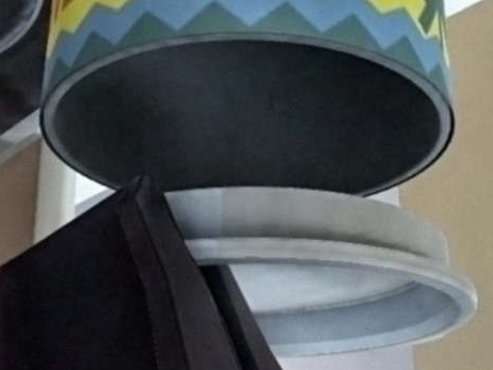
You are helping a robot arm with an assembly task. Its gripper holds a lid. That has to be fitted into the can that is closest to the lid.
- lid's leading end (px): (248,255)
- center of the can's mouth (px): (245,141)
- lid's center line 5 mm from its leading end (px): (248,287)
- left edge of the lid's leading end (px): (57,255)
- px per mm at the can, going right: 6.4
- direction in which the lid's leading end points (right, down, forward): [0.01, -0.93, 0.36]
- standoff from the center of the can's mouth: 17.6 mm
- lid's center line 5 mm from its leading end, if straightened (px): (248,287)
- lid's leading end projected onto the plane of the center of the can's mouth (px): (250,148)
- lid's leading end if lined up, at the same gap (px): (243,249)

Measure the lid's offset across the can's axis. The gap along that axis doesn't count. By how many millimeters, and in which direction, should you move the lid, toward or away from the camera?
2.8 mm toward the camera

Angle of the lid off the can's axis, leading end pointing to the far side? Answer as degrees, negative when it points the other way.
-1

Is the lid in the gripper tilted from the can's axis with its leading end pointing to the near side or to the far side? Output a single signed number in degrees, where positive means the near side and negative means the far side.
1

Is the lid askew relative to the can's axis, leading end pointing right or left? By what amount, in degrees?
1 degree left
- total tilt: 1 degree
